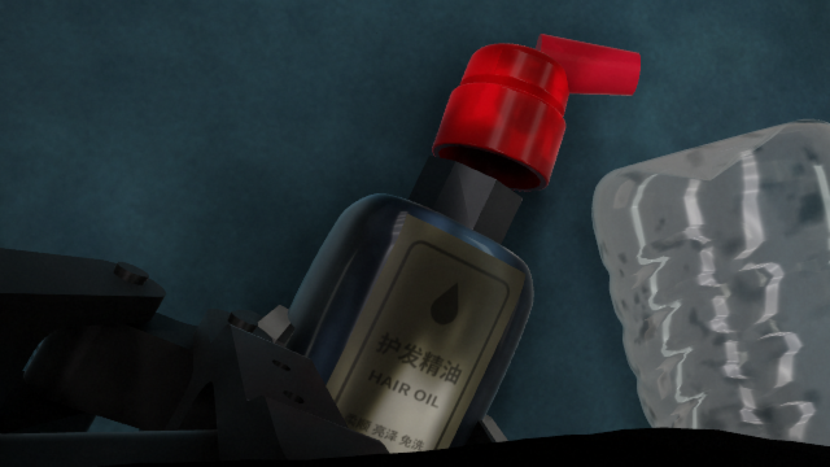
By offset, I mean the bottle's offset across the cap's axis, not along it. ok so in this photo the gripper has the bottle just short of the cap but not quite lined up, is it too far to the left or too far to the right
too far to the left
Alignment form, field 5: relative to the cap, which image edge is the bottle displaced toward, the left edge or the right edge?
Left edge
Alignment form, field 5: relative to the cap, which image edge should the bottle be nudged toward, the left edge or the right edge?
Right edge
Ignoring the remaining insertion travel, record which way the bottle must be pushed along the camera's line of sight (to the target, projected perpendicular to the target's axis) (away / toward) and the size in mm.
Away, 9 mm
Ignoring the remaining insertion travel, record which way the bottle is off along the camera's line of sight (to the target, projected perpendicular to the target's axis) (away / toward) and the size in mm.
Toward, 9 mm
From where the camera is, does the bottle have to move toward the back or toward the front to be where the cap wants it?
back
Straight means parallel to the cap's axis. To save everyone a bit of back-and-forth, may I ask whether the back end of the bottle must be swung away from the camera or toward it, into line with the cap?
Toward
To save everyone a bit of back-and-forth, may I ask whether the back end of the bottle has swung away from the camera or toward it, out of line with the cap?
Away
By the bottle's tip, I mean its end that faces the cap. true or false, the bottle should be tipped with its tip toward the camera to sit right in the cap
false
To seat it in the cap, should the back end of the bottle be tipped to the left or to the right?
right
